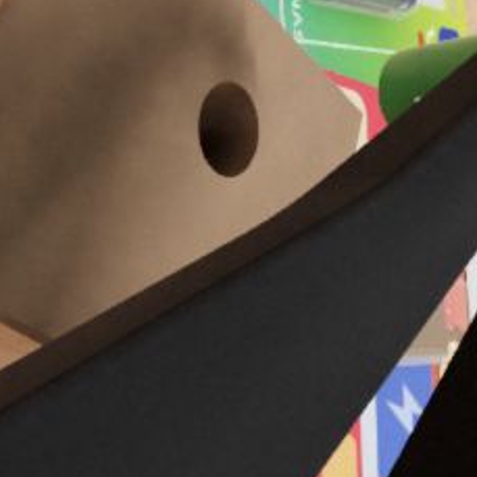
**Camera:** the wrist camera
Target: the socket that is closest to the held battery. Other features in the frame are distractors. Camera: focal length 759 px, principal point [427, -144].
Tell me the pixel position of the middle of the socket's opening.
[230, 128]

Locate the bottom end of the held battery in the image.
[407, 95]

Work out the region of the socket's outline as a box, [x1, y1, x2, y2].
[198, 81, 258, 177]

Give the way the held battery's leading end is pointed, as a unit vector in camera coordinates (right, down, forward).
[-0.72, 0.31, 0.62]

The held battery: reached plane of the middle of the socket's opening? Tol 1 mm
no

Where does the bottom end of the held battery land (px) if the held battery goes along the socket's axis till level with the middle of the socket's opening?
[229, 127]

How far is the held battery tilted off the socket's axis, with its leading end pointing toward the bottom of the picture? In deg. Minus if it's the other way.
-1

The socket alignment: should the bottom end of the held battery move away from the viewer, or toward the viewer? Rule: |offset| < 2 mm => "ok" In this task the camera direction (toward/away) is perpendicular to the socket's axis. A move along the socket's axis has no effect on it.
ok

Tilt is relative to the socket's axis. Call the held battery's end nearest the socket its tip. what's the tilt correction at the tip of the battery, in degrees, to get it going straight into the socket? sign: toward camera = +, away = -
+18°
